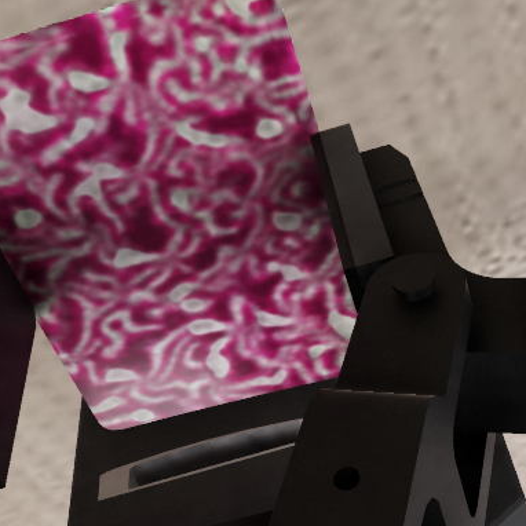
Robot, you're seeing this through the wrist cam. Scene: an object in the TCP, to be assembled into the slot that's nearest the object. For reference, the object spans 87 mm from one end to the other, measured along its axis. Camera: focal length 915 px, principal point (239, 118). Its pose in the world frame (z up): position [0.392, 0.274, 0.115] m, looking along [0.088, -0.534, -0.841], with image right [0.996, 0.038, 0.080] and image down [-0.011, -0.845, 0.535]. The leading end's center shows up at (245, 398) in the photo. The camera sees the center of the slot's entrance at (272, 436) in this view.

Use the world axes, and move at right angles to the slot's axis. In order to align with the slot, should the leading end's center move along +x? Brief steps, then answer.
Move right ≈ 1.9 mm, along [0.92, 0.32, -0.24]
Move to the far side ≈ 3.4 mm, along [-0.23, -0.08, -0.97]
x: 1.9 × 0.92 + 3.4 × -0.23 = 1.0 mm
Final answer: Yes
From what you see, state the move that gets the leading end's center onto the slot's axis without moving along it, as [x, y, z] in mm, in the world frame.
[0.9, 0.3, -3.7]
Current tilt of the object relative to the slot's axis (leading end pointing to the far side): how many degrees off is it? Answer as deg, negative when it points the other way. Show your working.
If it were straight, the object would be seen about 42° from end-on
It's seen about 42° from end-on
Its tail end leans 42 - 42 = 0°
Final answer: 0
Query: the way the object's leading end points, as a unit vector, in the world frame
[0.32, -0.95, 0.01]
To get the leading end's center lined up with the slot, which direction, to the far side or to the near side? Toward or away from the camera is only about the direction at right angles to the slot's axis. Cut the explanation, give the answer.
Far side
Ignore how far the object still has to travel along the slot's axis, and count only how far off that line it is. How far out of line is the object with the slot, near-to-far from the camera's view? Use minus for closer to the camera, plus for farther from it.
-3.4 mm
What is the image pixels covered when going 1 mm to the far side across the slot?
3.9
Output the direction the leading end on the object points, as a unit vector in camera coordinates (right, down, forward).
[0.29, 0.80, 0.53]
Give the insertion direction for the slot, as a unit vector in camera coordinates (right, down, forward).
[0.29, 0.79, 0.53]
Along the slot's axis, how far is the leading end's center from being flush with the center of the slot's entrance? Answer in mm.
17.6 mm
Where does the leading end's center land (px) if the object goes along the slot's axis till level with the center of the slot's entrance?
(269, 452)
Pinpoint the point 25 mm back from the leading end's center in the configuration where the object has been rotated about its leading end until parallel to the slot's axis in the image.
(205, 312)
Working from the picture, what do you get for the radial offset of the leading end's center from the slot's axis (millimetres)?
3.9
